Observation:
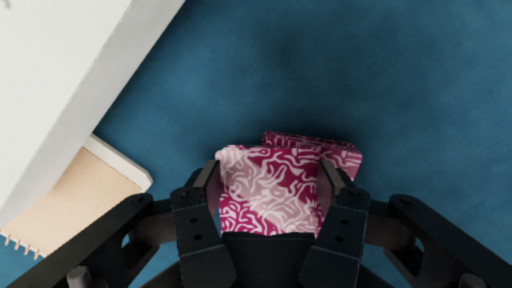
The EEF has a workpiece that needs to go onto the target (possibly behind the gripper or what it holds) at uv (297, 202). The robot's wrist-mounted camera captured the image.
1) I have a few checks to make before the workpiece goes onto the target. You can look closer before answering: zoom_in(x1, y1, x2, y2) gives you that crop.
zoom_in(150, 8, 430, 288)
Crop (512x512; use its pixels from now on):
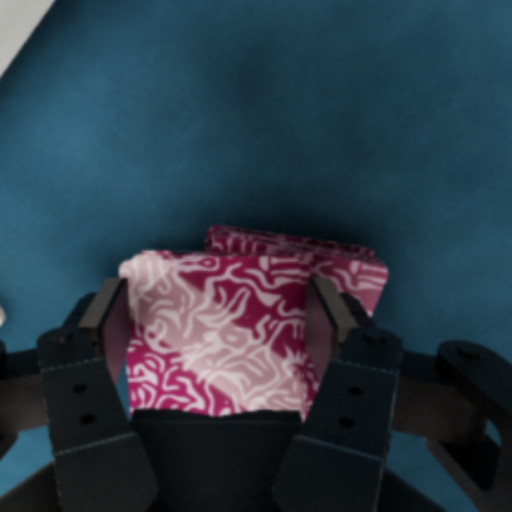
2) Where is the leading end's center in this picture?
(220, 376)
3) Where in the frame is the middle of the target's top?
(270, 354)
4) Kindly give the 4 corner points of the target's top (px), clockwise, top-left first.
(212, 233), (392, 267), (315, 450), (175, 423)
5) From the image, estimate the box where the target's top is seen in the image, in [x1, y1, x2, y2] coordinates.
[175, 233, 392, 450]
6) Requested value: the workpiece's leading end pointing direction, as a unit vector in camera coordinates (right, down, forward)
[0.05, -0.22, 0.97]
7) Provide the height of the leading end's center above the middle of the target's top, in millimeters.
12.8
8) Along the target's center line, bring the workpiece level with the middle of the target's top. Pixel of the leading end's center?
(222, 351)
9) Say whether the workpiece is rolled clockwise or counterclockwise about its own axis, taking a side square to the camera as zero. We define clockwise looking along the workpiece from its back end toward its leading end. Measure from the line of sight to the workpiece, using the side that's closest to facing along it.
clockwise
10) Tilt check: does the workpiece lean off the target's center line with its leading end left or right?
left
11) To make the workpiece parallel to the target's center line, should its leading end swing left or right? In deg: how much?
3° right
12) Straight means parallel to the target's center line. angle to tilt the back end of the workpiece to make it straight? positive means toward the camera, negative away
-15°
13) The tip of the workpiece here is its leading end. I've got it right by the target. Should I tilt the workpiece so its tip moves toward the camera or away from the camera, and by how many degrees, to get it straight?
Tip toward the camera, 15°
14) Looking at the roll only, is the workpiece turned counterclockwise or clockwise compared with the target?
counterclockwise
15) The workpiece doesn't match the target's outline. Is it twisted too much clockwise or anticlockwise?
anticlockwise
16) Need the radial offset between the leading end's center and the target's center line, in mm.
17.3
